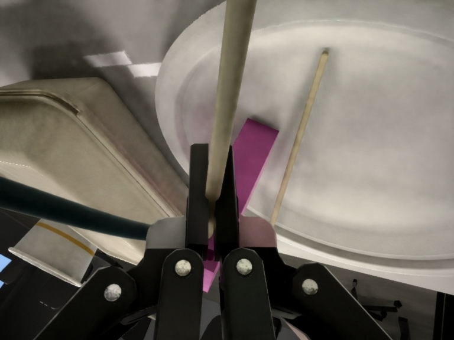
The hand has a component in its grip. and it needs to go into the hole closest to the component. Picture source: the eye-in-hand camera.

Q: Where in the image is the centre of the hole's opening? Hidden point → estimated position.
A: x=209, y=254
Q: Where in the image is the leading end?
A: x=207, y=233
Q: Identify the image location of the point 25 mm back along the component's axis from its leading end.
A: x=210, y=212
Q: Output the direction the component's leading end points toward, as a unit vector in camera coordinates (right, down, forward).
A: [-0.10, 0.47, 0.88]
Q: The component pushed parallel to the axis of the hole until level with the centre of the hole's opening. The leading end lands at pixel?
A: x=204, y=248
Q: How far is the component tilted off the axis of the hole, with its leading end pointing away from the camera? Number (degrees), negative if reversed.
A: +1.2
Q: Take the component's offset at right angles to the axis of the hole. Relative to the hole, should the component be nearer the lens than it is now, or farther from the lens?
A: Nearer
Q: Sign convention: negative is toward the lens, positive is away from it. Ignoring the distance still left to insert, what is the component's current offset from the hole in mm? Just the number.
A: 2.6
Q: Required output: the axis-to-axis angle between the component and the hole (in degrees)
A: 1.2
